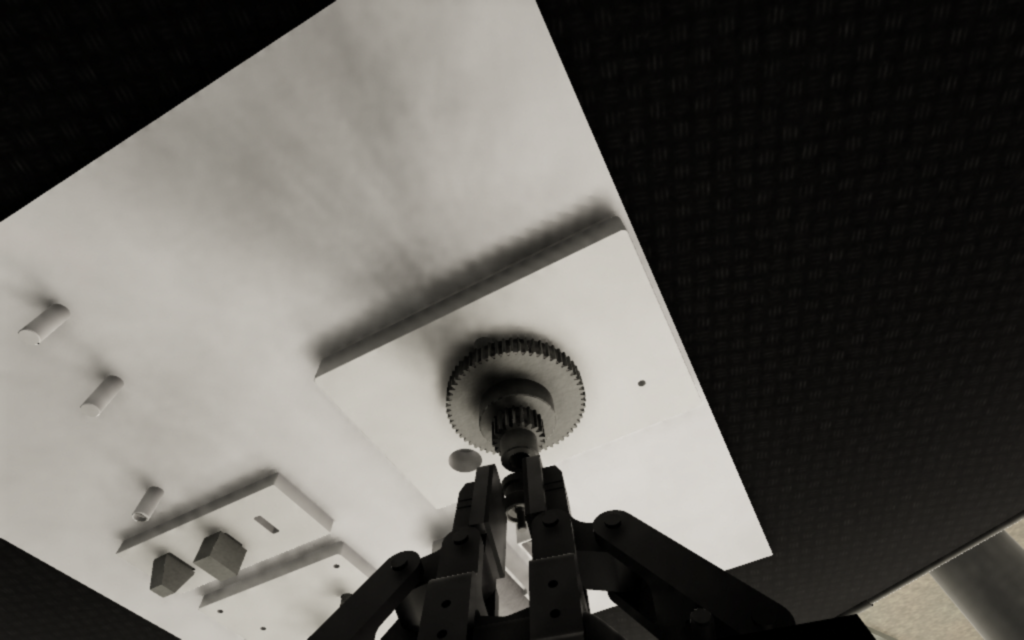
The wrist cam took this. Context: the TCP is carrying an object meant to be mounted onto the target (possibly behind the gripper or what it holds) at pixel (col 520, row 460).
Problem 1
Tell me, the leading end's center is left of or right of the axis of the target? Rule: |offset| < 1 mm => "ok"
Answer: left

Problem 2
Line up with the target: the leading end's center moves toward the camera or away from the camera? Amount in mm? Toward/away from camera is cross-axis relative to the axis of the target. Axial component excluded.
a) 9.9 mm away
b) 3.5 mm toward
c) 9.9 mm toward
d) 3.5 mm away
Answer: c

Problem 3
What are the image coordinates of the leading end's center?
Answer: [518, 482]

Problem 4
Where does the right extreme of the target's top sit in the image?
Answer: [539, 458]

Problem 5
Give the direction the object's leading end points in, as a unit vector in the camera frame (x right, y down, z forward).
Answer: [-0.06, -0.57, 0.82]

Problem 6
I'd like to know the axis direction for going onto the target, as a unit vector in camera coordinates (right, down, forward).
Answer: [-0.05, -0.55, 0.84]

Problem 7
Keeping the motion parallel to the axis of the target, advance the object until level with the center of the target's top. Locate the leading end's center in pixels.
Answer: [517, 477]

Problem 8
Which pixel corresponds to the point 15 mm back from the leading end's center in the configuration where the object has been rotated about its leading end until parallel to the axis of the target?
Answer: [520, 514]
